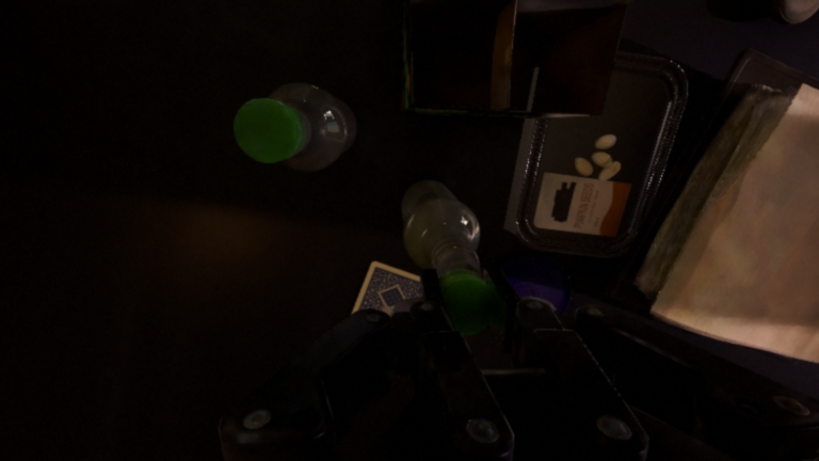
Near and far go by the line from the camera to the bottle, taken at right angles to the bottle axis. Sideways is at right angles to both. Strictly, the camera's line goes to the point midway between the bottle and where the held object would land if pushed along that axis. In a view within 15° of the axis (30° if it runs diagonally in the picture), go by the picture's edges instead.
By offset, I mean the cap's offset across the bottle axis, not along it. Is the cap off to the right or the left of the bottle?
It's off to the left.
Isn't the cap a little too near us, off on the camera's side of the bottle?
No
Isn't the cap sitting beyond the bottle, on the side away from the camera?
Yes
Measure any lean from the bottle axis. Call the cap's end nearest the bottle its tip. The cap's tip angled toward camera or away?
away
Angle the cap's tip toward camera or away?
toward
